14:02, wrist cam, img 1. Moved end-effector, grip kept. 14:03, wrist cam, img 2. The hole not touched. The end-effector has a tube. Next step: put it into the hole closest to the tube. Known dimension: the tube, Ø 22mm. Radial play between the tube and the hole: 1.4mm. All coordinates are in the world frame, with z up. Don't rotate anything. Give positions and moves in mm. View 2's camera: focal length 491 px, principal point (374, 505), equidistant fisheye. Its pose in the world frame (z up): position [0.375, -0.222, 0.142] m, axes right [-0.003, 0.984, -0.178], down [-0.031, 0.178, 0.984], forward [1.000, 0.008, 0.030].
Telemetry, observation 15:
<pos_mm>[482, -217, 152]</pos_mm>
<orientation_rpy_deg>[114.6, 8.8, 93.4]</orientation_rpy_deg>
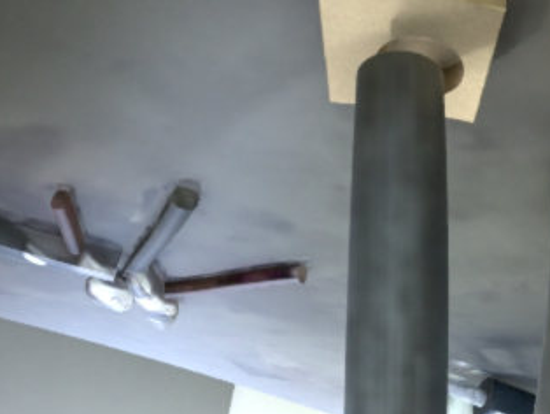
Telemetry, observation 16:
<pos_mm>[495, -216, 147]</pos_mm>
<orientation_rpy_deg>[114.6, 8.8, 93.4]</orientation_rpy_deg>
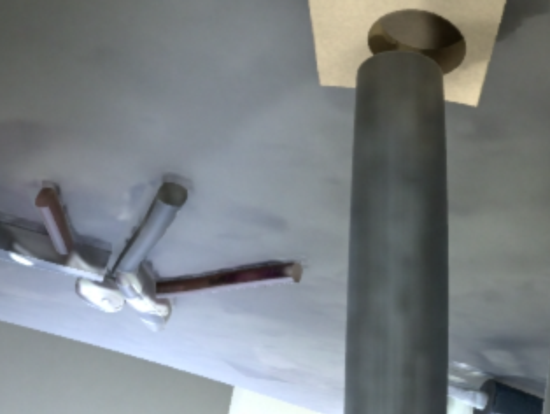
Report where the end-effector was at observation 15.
[482, -217, 152]
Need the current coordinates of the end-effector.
[495, -216, 147]
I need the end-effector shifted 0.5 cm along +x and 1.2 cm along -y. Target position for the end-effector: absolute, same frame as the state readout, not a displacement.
[500, -228, 147]
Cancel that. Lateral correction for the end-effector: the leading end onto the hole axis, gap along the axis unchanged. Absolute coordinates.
[488, -213, 147]
